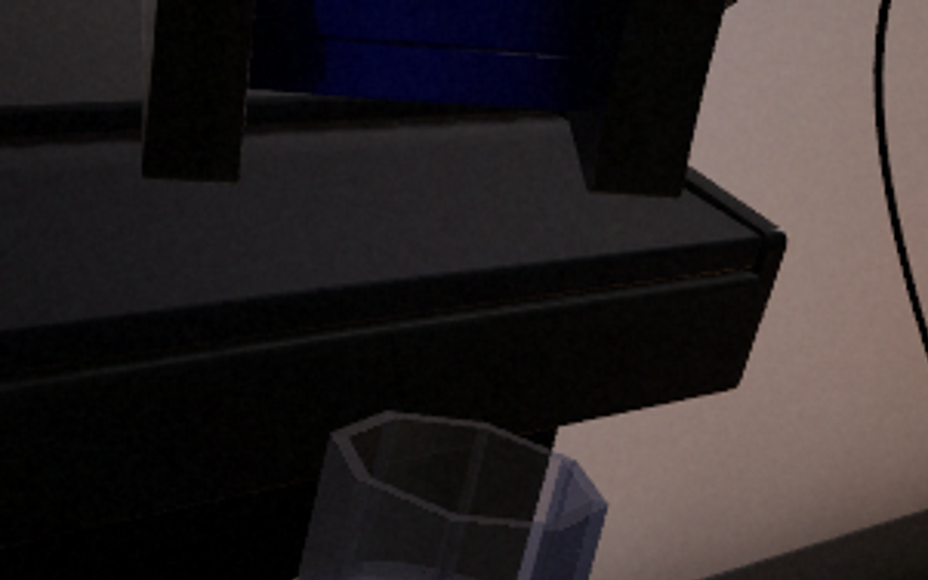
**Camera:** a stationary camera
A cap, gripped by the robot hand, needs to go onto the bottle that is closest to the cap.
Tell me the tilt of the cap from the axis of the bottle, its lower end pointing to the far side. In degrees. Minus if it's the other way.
-12.5
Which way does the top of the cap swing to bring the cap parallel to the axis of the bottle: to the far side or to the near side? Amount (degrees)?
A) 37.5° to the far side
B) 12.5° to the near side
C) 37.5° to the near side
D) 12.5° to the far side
B
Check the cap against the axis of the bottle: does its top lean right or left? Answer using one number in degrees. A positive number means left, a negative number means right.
+10.8
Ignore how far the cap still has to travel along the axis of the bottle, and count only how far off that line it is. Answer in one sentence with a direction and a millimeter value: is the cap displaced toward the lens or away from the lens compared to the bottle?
It is displaced 2 mm away from the lens.
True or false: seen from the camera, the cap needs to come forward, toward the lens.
True
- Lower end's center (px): (411, 99)
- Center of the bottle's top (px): (470, 468)
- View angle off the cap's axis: 89.2°
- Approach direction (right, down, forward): [-0.27, 0.90, 0.34]
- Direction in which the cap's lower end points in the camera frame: [-0.07, 0.99, 0.15]
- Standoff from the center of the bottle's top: 29 mm
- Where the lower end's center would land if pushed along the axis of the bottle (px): (334, 428)
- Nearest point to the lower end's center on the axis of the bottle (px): (553, 141)
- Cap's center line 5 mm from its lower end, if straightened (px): (425, 39)
